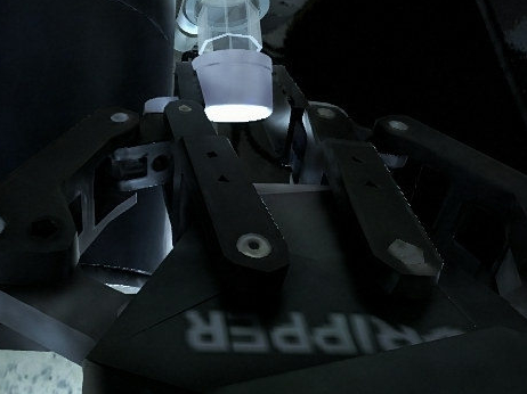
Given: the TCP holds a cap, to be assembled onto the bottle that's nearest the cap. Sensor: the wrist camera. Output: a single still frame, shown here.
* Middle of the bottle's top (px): (229, 50)
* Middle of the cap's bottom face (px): (231, 62)
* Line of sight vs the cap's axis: 71°
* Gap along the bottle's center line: 5.4 mm
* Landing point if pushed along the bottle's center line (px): (230, 50)
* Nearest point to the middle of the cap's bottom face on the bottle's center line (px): (230, 63)
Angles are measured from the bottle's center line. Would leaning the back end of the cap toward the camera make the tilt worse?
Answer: No
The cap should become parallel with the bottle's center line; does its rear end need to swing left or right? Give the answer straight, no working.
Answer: Right
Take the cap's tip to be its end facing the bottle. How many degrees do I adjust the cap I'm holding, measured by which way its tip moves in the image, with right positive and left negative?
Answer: -2°
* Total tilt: 11°
